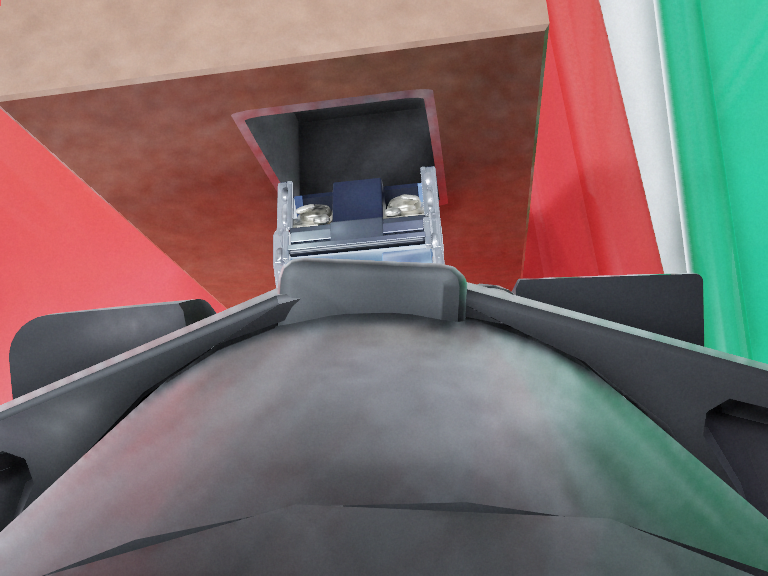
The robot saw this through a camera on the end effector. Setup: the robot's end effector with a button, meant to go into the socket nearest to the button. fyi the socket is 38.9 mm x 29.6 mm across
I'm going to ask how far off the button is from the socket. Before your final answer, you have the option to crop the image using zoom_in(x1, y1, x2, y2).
zoom_in(150, 30, 510, 390)
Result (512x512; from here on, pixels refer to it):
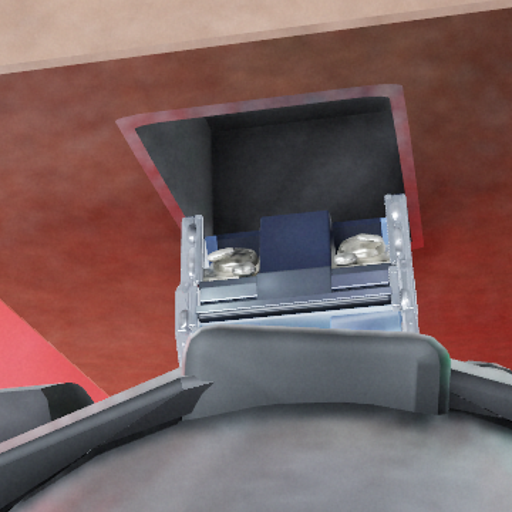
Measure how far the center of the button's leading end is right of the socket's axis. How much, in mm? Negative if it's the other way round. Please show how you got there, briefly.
Leading end at (308, 260), socket at (289, 191)
Gap along the axis ≈ 5.1 mm
Pushed straight in, it lands at (306, 226)
Its miss has a component of 15.7 px right
Scale that way ≈ 7.47 px/mm
Offset = 15.7 / 7.47 = 2.1 mm
=> 2.1
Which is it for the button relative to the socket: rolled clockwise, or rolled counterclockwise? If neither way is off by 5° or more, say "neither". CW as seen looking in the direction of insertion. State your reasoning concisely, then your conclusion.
Across its leading end, its midline runs from (207, 270) to (410, 249)
Matched to the socket, that would run from (207, 271) to (410, 248)
So it's rolled about 2° clockwise
=> neither
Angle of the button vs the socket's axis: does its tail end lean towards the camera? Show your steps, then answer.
If it were straight, the button would be seen about 65° from end-on
It's seen about 62° from end-on
Its tail end leans 65 - 62 = 3° towards the camera, so its leading end points away from the camera
=> Yes
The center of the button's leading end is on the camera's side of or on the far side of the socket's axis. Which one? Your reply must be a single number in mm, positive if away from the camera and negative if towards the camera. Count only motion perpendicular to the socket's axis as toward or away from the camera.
10.2
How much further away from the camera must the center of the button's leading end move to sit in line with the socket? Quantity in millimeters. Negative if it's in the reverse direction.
-10.2
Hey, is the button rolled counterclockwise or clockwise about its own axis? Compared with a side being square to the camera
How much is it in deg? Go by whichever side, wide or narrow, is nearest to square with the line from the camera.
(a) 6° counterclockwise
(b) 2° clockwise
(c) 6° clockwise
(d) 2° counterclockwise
a
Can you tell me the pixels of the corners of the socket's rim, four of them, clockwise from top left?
(131, 125), (389, 93), (413, 243), (213, 265)
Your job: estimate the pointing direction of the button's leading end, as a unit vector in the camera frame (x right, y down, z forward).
[-0.06, -0.92, 0.39]
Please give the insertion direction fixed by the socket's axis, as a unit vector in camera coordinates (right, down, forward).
[-0.05, -0.94, 0.33]
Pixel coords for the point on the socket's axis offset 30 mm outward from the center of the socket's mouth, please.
(298, 413)
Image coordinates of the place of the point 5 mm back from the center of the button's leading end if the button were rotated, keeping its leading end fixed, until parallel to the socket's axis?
(309, 293)
